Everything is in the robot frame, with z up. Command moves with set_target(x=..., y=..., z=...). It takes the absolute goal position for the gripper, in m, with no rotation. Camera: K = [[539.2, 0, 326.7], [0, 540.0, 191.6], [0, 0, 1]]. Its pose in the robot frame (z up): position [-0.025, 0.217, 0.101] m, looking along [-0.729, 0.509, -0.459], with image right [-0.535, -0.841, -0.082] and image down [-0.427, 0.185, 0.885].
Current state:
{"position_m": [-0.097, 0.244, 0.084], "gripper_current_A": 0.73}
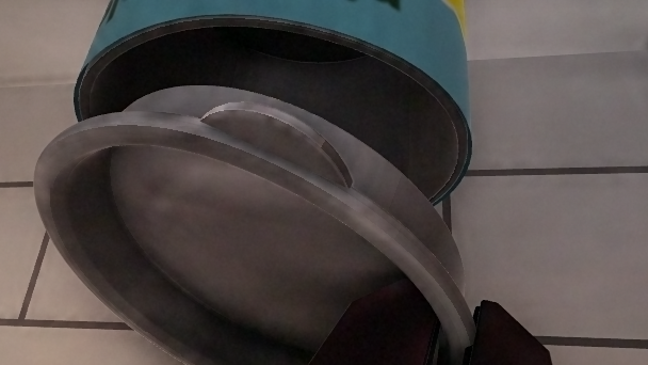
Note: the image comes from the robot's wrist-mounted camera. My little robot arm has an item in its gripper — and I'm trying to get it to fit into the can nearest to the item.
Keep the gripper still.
set_target(x=-0.097, y=0.244, z=0.084)
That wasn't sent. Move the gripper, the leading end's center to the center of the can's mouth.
set_target(x=-0.096, y=0.245, z=0.069)
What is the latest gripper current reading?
0.73 A
